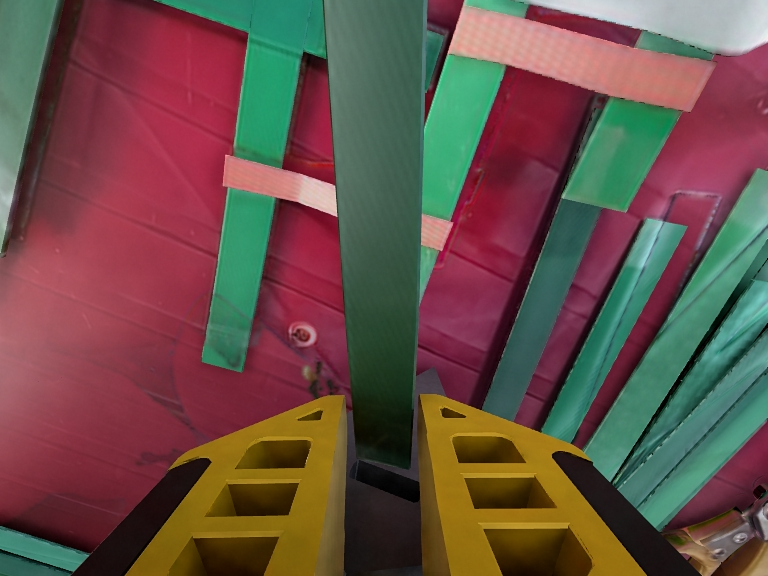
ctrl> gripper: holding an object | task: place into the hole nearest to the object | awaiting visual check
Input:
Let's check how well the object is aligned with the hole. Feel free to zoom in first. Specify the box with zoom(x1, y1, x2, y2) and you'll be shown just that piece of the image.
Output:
zoom(200, 246, 530, 576)
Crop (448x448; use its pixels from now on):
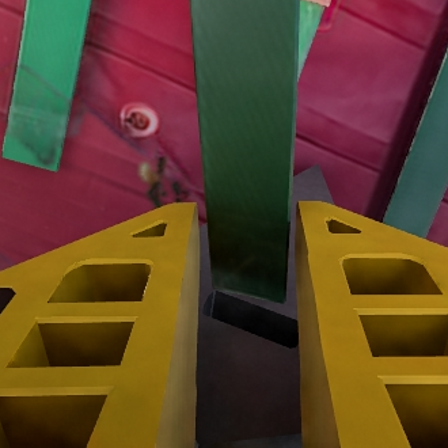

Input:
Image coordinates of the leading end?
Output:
[248, 294]

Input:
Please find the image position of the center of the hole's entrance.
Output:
[252, 318]

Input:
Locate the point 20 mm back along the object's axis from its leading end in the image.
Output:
[243, 214]

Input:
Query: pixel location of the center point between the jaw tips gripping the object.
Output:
[247, 219]

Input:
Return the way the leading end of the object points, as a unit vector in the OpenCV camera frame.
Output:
[0.04, 0.87, 0.50]

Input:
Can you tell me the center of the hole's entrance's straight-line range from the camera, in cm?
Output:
12.2 cm

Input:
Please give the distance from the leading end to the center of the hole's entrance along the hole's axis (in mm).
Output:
11.7

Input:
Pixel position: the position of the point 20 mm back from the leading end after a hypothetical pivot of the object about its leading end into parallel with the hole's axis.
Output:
[264, 205]

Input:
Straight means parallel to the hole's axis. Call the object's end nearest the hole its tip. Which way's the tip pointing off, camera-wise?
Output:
Away from the camera.

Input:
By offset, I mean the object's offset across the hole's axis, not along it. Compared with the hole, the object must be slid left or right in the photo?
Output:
Right

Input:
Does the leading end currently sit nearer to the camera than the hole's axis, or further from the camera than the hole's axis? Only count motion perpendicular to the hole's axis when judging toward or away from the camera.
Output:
Nearer

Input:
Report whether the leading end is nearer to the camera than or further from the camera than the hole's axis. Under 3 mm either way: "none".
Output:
Nearer

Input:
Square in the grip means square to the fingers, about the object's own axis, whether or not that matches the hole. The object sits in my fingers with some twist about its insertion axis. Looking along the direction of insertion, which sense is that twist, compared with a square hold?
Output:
Clockwise

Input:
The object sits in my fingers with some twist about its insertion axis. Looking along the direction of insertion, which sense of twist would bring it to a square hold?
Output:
Counterclockwise

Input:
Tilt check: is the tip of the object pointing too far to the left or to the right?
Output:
right
